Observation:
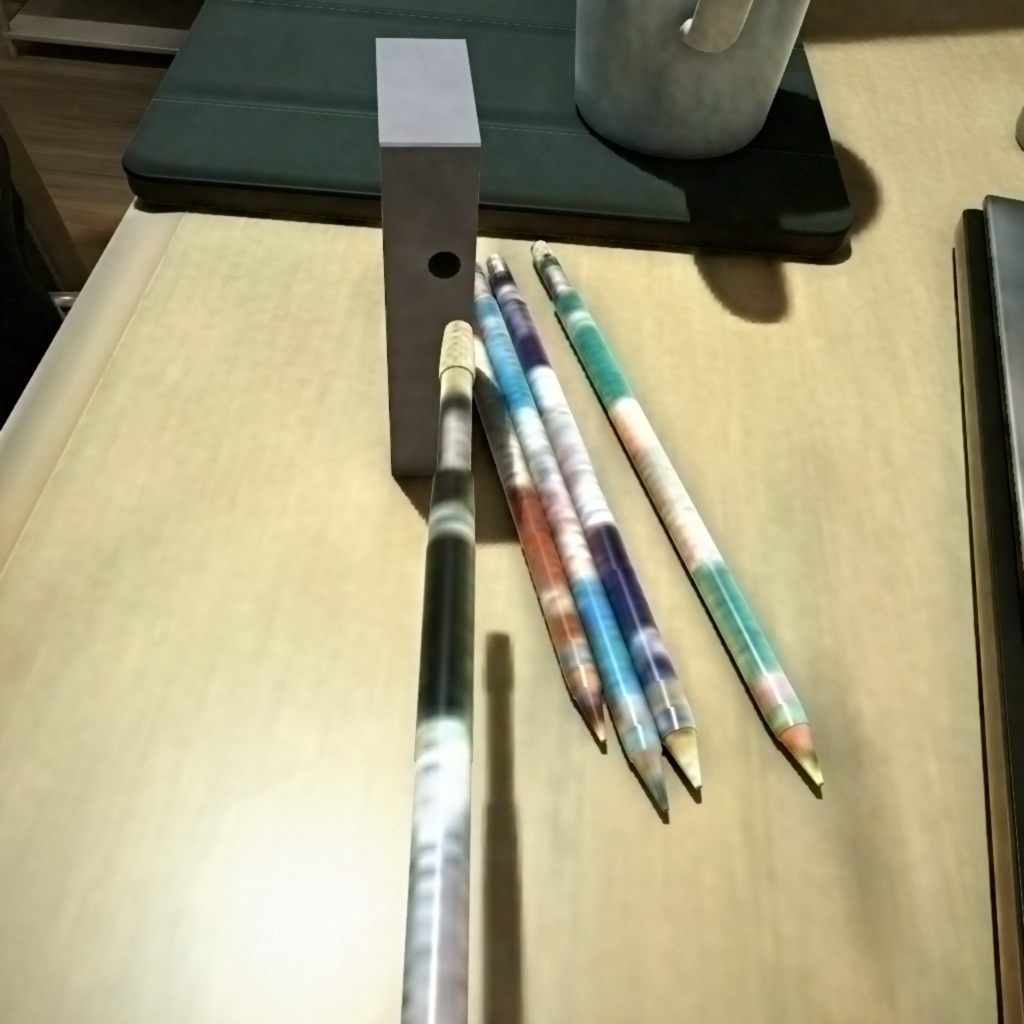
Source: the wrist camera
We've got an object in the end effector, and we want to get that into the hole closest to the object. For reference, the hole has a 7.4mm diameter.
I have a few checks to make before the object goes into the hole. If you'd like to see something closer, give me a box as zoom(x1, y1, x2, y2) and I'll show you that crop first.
zoom(310, 100, 640, 430)
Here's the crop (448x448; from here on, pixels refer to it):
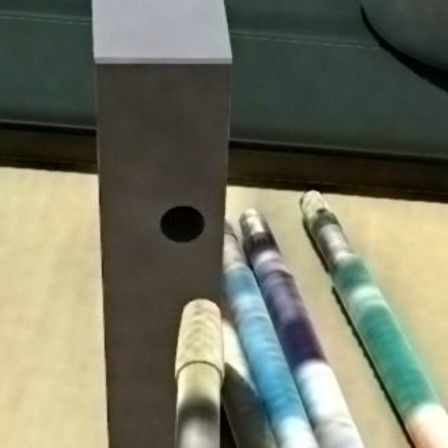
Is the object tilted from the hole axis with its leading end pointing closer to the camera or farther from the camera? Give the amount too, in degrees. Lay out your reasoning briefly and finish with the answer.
Leading end at [201, 312]
20 mm back along its center line: [198, 401]
If it were straight, that would be at [211, 408]
The difference has a component of 7.4 px closer to the camera
At about 5.31 px/mm, that's 7.4 / 5.31 = 1.4 mm
Its back end leans asin(1.4 / 20) = 4° that way, so its leading end points farther from the camera
Answer: Farther, 4 deg
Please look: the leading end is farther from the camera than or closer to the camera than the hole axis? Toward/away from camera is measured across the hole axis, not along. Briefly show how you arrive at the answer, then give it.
Leading end at [201, 312], hole at [182, 224]
Gap along the axis ≈ 31.0 mm
Pushed straight in, it lands at [188, 185]
Its miss has a component of 37.9 px closer to the camera
Scale that way ≈ 5.16 px/mm
Offset = 37.9 / 5.16 = 7.3 mm
Answer: Closer
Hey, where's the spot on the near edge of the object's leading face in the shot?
[200, 296]
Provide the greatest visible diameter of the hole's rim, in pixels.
45 px
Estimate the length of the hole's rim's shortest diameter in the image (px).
36 px
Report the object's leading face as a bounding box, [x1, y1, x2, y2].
[182, 296, 221, 328]
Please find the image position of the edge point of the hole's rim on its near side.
[180, 205]
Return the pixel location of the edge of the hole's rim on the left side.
[159, 226]
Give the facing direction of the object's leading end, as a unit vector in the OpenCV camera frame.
[-0.01, -0.73, 0.69]
